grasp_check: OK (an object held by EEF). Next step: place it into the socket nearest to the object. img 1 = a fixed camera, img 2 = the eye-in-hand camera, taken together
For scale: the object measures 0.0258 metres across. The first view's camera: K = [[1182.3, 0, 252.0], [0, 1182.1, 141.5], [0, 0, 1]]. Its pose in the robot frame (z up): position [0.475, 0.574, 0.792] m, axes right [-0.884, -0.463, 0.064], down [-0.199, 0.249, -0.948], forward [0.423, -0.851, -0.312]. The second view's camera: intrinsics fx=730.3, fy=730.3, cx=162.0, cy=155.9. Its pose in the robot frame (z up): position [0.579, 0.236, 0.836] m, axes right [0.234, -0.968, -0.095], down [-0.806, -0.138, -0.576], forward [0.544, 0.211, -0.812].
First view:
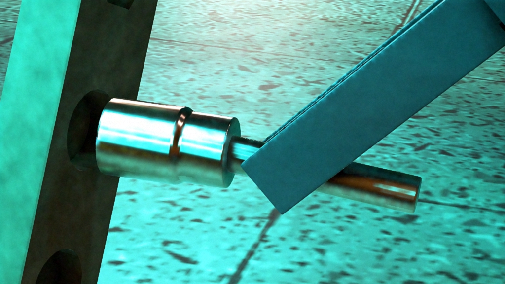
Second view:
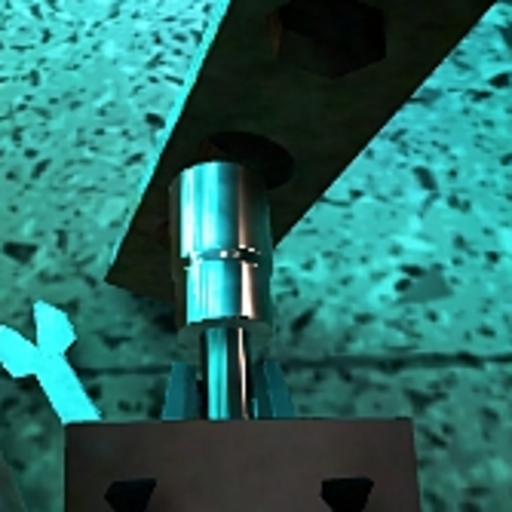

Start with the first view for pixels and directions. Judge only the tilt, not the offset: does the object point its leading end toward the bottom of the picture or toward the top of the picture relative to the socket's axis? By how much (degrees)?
5° down

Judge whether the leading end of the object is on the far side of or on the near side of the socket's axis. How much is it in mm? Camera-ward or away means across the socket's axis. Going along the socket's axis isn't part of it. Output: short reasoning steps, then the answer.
The first view: leading end at [109, 135], socket at [91, 130]
The second view: leading end at [217, 187], socket at [244, 162]
Let g be the gap along the axis, d the offset away from the first view's camera, and s the offset downward in the first view
s ≈ 0.3 mm
In the first view it looks 6.0 mm out along the axis: 0.84 g + 0.54 d = 6.0
In the second view it looks -5.6 mm across the axis (right is positive): 0.97 d - 0.25 s = -5.6
Solving: g = 10.8 mm, d = -5.7 mm
Final answer: 5.7 mm to the near side

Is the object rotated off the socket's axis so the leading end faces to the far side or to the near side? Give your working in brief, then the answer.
If it were straight, the object would be seen about 58° from end-on
It's seen about 71° from end-on
Its tail end leans 71 - 58 = 13° to the far side, so its leading end points to the near side
Final answer: Near side
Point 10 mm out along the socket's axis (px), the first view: [116, 136]
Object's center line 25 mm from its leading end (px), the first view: [181, 145]
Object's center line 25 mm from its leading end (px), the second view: [222, 271]
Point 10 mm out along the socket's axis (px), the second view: [238, 191]
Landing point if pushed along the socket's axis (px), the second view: [225, 155]
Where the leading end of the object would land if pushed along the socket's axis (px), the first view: [82, 129]

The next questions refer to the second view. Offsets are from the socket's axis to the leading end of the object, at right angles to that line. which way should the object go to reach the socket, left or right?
right
